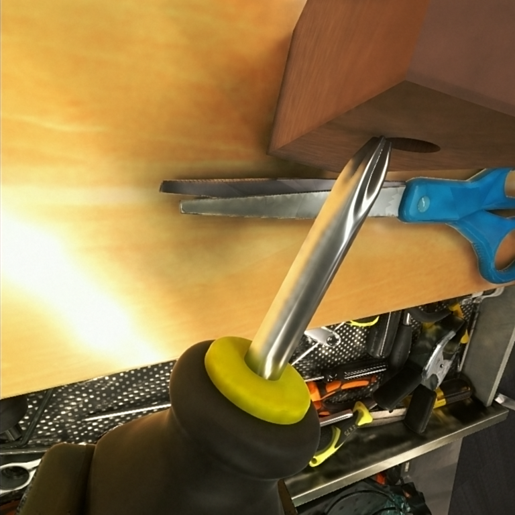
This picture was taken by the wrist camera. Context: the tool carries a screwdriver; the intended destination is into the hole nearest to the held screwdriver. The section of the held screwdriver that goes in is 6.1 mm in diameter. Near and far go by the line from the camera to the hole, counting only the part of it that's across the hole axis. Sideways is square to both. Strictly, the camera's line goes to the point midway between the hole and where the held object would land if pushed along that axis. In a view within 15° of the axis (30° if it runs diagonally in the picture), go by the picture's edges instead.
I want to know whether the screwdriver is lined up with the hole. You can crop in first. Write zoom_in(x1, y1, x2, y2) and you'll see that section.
zoom_in(200, 100, 480, 380)
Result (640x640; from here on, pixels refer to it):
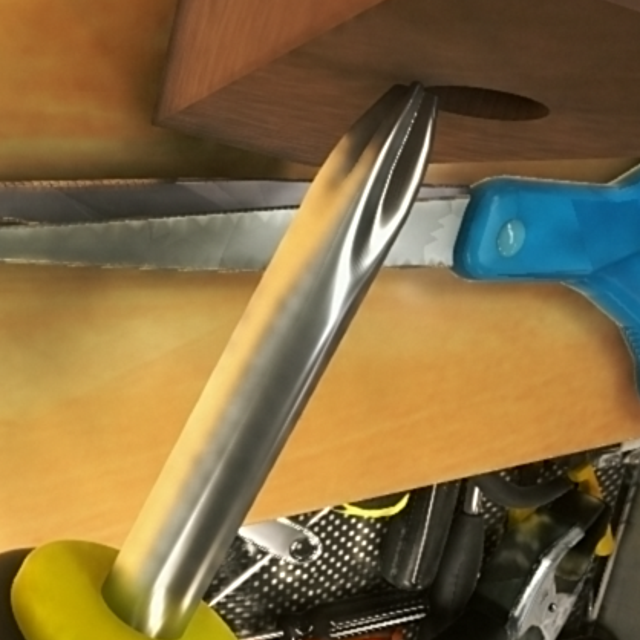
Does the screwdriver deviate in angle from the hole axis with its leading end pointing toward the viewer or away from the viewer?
away
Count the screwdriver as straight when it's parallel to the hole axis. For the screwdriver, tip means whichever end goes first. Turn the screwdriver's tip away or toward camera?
toward
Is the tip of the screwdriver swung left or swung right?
It's swung right.
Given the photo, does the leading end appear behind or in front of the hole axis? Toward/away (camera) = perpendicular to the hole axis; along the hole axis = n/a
in front
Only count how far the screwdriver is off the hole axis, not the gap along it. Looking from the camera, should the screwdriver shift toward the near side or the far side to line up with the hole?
Far side
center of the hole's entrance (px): (477, 104)
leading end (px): (416, 92)
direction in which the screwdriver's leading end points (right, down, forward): [0.45, -0.89, -0.10]
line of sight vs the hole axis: 78°
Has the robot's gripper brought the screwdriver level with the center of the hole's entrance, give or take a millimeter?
yes
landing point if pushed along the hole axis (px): (419, 82)
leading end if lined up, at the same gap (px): (474, 112)
